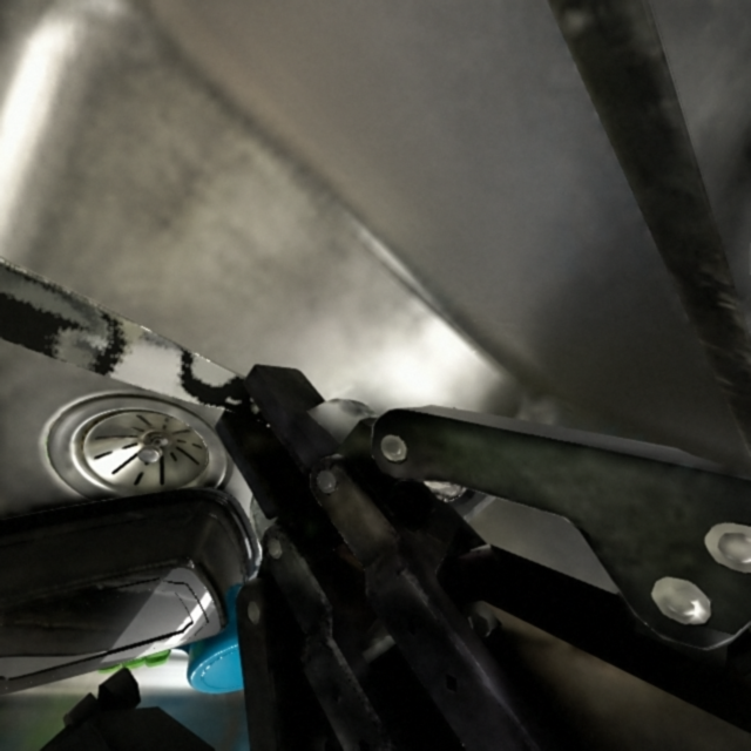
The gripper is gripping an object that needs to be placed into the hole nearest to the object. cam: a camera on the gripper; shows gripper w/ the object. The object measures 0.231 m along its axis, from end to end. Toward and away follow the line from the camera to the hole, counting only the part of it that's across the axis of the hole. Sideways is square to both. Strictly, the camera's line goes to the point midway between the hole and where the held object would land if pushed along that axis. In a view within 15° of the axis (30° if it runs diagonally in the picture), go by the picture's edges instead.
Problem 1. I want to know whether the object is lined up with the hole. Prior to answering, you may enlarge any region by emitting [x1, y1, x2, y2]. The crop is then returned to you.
[410, 440, 530, 560]
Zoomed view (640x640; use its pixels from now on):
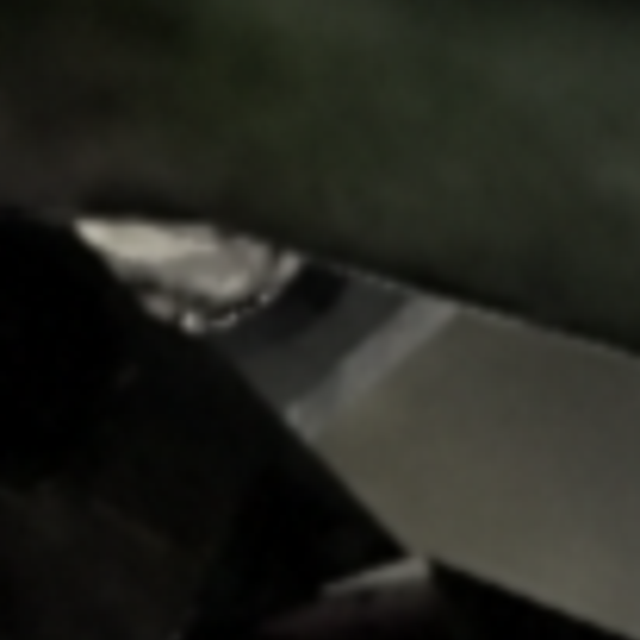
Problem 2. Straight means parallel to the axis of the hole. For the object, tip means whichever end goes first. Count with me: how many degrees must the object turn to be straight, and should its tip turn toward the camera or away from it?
9.9 degrees, away from the camera.
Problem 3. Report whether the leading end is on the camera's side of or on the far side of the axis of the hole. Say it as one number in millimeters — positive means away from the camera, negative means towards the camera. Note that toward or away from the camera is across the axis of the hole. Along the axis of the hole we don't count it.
-2.9
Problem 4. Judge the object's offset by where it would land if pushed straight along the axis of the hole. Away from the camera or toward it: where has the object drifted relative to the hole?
Toward it
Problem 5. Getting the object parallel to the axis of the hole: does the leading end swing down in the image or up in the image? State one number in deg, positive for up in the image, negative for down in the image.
20.5
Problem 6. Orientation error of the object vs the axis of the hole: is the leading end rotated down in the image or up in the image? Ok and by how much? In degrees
Down, 20.5°
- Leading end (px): (260, 264)
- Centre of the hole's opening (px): (274, 266)
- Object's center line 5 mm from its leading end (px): (231, 251)
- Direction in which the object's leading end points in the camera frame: [0.73, 0.46, 0.51]
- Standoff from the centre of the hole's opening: 12.2 mm
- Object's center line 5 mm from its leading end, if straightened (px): (243, 268)
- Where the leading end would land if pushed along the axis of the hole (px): (297, 254)
